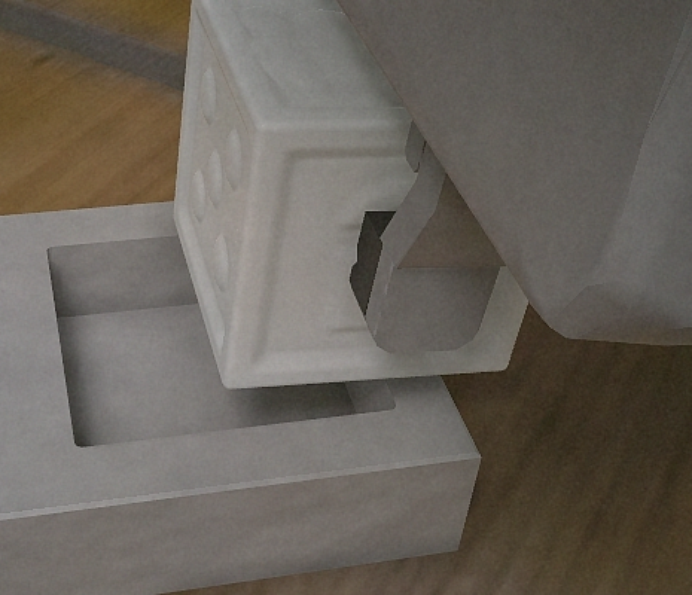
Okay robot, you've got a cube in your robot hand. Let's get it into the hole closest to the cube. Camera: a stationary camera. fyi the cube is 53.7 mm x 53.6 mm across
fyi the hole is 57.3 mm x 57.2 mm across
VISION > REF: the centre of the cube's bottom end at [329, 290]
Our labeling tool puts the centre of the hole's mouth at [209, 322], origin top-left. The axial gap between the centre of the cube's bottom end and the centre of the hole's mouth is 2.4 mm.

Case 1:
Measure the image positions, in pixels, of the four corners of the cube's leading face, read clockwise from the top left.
[171, 217], [414, 209], [508, 373], [223, 392]
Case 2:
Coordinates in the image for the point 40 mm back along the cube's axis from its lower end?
[364, 111]
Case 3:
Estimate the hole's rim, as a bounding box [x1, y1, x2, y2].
[46, 223, 398, 448]
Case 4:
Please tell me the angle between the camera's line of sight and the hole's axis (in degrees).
49°
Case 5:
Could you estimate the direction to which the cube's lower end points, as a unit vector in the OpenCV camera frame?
[-0.10, 0.78, 0.61]
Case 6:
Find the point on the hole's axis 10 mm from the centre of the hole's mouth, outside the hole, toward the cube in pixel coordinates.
[210, 281]
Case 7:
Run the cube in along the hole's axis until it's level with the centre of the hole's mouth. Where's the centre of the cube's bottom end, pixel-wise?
[328, 300]
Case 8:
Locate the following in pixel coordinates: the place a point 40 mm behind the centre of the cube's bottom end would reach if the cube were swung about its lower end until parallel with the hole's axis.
[351, 112]
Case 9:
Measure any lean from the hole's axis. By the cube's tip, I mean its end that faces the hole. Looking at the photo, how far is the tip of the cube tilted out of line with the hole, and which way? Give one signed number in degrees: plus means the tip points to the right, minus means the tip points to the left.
-3°
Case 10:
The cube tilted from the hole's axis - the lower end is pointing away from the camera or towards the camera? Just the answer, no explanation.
Towards
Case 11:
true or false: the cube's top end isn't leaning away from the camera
false
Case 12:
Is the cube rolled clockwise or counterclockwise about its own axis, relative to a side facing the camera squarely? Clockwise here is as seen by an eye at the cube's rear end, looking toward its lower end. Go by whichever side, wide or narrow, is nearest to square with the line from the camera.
Counterclockwise
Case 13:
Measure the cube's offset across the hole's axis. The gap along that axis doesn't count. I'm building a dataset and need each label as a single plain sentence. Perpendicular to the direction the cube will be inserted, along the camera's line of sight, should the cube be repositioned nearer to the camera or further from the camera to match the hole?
It should be repositioned nearer to the camera.
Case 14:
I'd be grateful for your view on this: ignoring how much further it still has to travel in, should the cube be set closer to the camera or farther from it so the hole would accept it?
closer
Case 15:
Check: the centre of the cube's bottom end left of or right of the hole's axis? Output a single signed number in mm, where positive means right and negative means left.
22.7
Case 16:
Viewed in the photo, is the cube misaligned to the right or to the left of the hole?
Right
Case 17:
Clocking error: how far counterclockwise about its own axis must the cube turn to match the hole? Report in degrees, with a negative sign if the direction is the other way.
0
